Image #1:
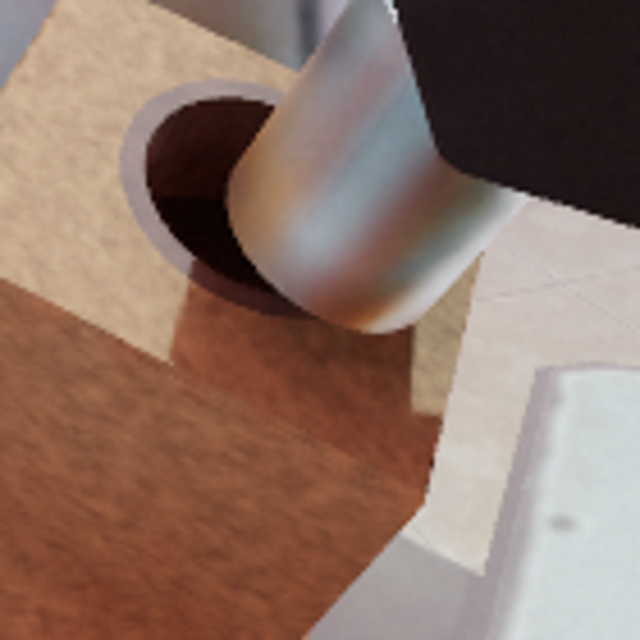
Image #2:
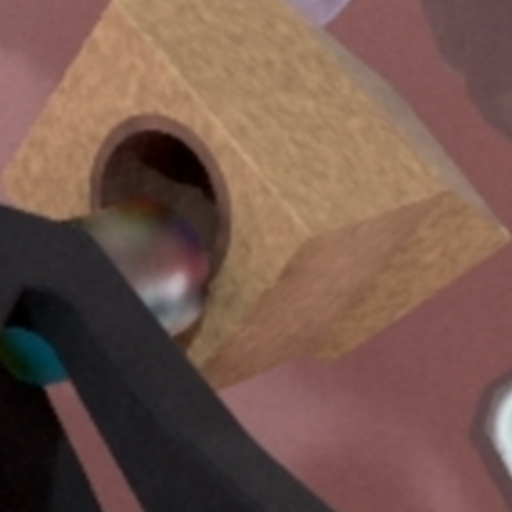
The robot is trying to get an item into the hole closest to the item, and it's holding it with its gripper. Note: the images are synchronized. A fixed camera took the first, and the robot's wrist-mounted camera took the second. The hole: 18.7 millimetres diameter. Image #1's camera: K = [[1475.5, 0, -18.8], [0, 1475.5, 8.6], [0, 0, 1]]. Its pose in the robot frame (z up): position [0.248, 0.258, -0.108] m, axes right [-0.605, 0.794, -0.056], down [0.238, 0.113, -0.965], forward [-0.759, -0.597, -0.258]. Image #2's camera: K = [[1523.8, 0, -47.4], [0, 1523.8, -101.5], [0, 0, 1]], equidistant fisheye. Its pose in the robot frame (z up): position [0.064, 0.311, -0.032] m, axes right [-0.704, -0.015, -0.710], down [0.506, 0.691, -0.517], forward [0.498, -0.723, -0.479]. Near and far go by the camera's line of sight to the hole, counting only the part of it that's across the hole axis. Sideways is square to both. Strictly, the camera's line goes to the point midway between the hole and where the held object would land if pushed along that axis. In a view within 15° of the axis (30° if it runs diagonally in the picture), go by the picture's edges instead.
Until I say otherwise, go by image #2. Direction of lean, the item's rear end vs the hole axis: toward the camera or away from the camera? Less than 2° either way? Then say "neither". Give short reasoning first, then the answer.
If it were straight, the item would be seen about 45° from end-on
It's seen about 37° from end-on
Its rear end leans 45 - 37 = 8° toward the camera, so its leading end points away from the camera
Answer: toward
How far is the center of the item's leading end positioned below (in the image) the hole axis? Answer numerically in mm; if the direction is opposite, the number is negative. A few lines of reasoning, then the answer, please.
Leading end at (148, 269), hole at (157, 208)
Gap along the axis ≈ 3.2 mm
Pushed straight in, it lands at (167, 263)
Its miss has a component of 56.1 px down in the image
Scale that way ≈ 8.45 px/mm
Offset = 56.1 / 8.45 = 6.6 mm
Answer: +6.6
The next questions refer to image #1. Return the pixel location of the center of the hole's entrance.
(262, 190)
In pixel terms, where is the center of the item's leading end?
(331, 234)
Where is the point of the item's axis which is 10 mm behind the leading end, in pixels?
(402, 145)
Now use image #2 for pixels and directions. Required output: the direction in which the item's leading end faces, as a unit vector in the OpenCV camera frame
[0.67, -0.02, 0.74]
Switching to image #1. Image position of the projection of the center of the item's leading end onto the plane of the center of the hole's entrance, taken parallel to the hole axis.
(315, 259)
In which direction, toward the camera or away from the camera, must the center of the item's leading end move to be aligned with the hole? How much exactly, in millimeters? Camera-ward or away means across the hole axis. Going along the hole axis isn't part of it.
away, 3.3 mm
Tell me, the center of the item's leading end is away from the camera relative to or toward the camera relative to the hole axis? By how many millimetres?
toward, 3.3 mm
